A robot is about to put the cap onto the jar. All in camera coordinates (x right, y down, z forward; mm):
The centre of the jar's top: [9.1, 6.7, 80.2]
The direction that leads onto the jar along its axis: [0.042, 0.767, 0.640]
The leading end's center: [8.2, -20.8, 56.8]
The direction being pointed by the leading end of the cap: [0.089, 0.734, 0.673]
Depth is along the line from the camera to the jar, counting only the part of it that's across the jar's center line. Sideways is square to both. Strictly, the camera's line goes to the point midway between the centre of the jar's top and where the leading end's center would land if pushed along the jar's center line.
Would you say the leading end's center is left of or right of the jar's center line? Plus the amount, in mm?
right, 0.6 mm

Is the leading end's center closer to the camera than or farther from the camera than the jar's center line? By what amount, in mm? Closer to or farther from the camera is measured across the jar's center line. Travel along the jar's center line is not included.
closer, 0.4 mm

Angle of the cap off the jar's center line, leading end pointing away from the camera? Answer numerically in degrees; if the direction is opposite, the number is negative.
3

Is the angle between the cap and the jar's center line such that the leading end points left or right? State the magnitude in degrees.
right, 2 degrees
